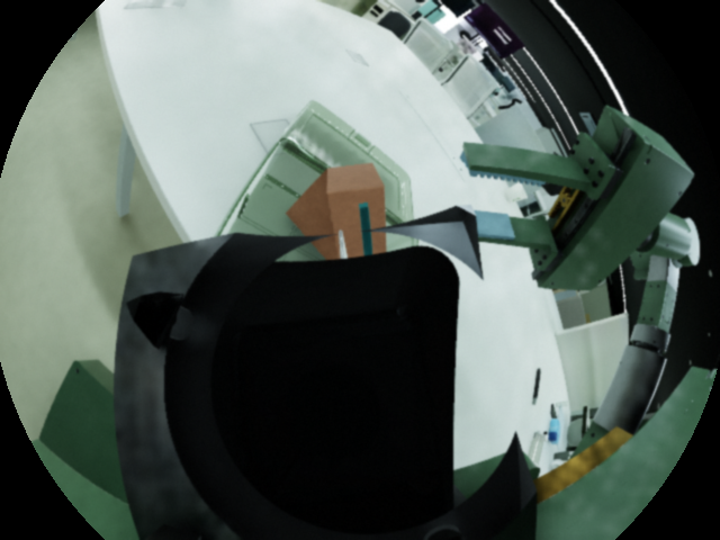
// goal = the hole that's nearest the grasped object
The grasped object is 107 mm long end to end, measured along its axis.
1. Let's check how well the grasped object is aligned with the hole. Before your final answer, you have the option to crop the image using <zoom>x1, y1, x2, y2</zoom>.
<zoom>240, 170, 420, 350</zoom>
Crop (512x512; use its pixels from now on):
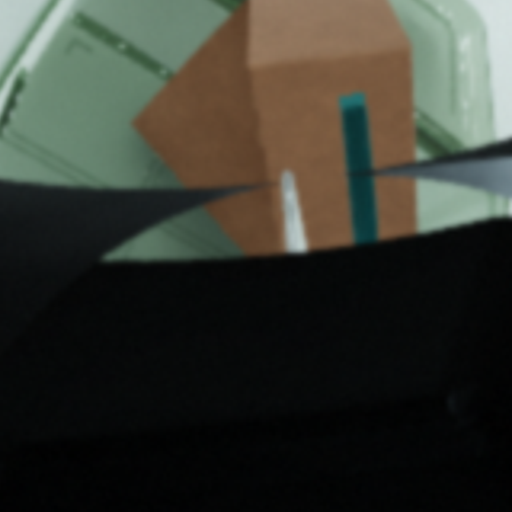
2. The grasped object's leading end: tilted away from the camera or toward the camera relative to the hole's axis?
Toward
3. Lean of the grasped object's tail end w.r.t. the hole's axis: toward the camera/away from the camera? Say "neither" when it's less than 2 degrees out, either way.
Away
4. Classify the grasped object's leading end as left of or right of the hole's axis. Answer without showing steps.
Left
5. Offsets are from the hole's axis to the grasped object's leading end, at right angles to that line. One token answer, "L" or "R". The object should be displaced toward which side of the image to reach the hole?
R
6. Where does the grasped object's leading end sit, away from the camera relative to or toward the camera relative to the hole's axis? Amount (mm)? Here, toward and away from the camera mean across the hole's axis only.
Toward, 6.8 mm
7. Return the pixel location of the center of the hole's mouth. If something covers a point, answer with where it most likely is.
(364, 215)
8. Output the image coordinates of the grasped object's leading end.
(299, 240)
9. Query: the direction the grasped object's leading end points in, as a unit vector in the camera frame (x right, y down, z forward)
[-0.13, -0.90, 0.41]
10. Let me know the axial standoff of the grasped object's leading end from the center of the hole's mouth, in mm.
14.3 mm
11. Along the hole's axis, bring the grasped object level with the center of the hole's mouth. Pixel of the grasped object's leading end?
(296, 200)
